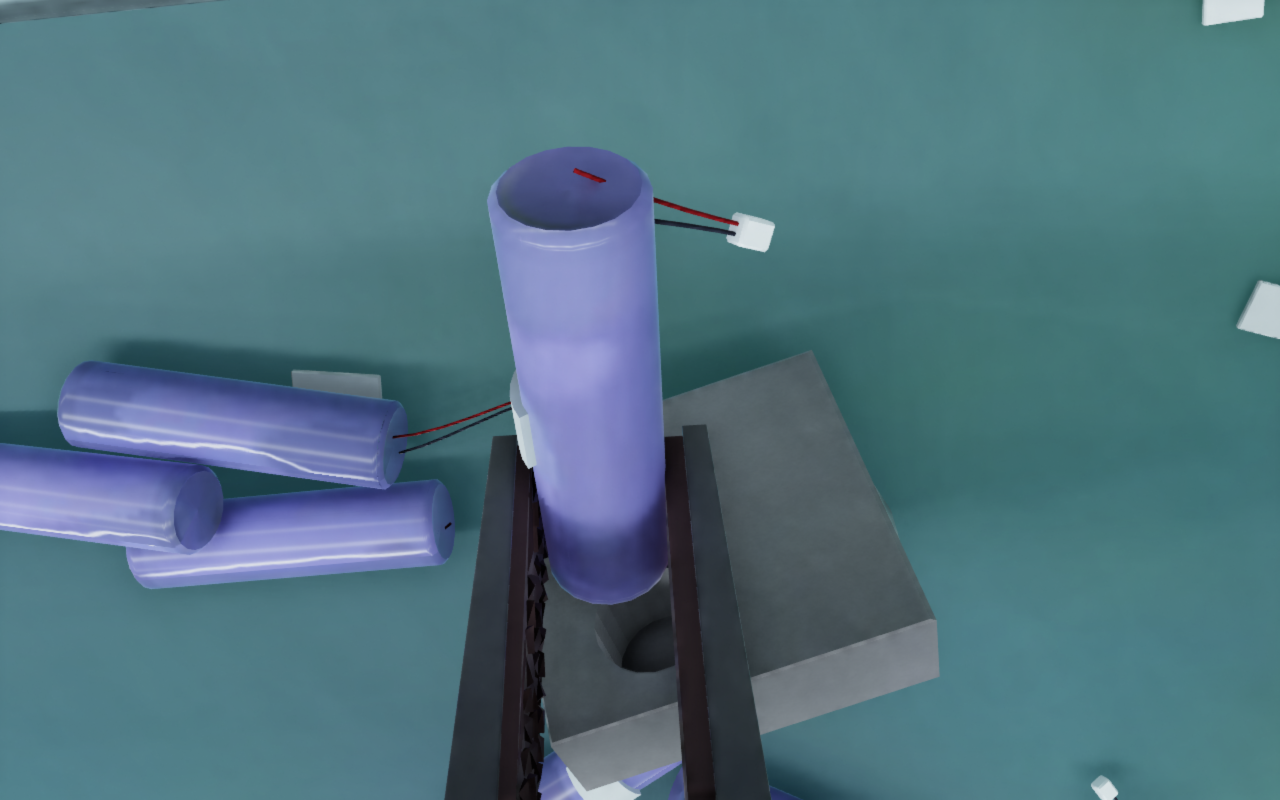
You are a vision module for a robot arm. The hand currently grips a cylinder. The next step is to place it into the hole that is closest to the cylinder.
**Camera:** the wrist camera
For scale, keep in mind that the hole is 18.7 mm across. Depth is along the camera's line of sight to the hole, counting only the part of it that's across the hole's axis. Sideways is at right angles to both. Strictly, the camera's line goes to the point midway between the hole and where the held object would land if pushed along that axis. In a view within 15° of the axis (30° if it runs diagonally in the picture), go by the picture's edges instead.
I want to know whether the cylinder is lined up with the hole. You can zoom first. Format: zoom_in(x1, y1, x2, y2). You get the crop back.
zoom_in(180, 190, 790, 800)
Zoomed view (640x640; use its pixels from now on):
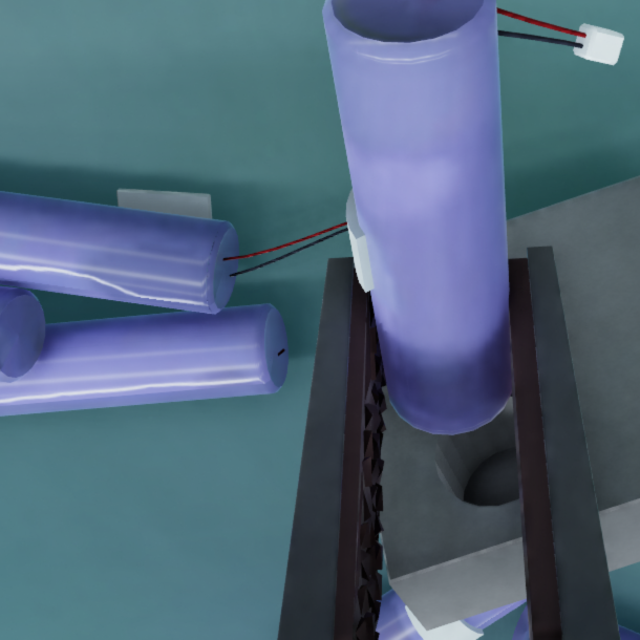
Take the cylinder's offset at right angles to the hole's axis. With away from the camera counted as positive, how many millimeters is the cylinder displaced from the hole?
2.3 mm
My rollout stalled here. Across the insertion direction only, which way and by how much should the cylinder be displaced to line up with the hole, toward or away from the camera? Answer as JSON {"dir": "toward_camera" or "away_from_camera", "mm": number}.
{"dir": "toward_camera", "mm": 2.3}
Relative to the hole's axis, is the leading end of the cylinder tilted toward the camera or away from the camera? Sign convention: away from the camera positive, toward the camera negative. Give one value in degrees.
-2
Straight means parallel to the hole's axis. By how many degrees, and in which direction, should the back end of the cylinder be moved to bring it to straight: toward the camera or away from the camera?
2°, toward the camera
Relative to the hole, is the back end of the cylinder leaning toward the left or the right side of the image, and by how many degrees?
Toward the right side, 12 degrees
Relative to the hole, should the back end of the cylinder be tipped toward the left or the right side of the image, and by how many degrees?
Toward the left side, 12 degrees
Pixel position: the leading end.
(450, 386)
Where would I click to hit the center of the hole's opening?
(493, 449)
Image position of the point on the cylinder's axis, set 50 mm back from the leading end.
(422, 121)
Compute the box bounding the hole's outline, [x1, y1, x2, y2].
[435, 395, 552, 506]
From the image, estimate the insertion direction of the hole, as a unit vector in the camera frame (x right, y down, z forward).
[0.23, 0.60, 0.77]
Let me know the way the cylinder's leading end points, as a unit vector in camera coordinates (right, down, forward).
[0.04, 0.70, 0.71]
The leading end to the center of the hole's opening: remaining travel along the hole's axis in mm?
17.7 mm
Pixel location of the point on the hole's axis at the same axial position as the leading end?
(466, 393)
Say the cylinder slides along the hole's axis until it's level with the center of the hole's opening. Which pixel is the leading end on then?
(478, 442)
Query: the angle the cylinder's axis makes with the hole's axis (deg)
13 deg
